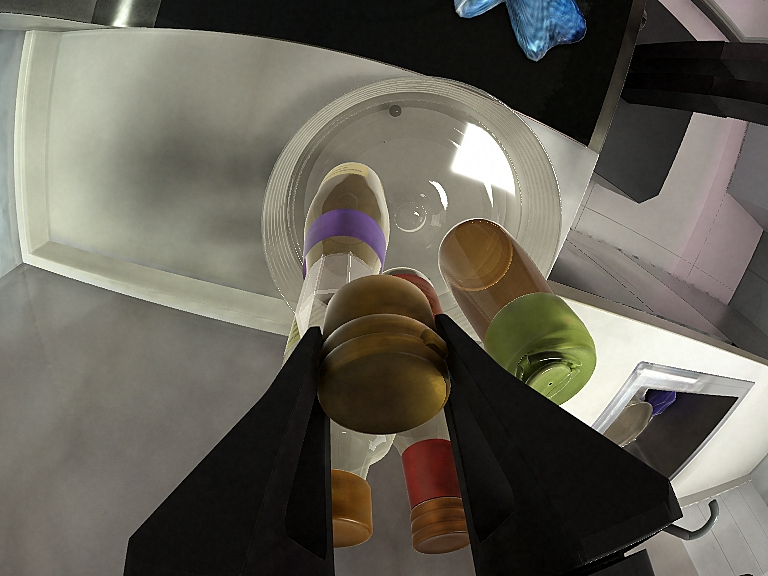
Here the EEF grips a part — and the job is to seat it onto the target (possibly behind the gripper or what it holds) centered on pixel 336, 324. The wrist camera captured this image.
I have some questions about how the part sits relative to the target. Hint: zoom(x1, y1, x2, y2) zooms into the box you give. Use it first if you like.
zoom(210, 140, 530, 460)
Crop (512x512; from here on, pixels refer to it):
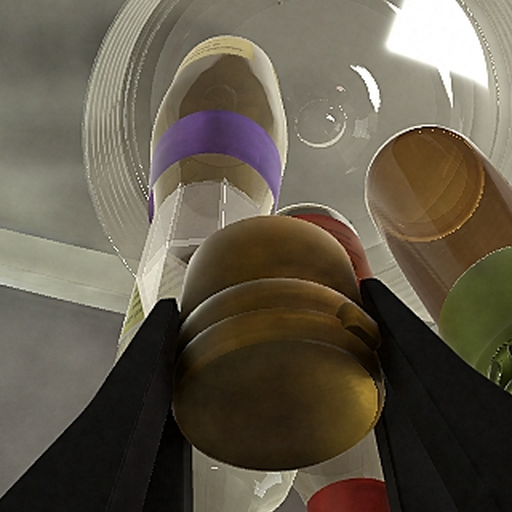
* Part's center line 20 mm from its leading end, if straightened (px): (274, 351)
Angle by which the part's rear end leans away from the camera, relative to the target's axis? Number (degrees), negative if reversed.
4
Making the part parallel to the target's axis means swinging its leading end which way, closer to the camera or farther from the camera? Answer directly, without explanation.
Farther
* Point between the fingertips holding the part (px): (270, 312)
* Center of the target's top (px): (202, 295)
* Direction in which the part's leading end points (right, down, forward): [-0.06, -0.53, 0.85]
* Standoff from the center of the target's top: 4 mm
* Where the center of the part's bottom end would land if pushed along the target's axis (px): (268, 277)
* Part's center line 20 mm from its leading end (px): (275, 356)
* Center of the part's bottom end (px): (269, 287)
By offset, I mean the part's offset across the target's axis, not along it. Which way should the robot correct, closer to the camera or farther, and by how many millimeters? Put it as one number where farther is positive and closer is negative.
+5 mm
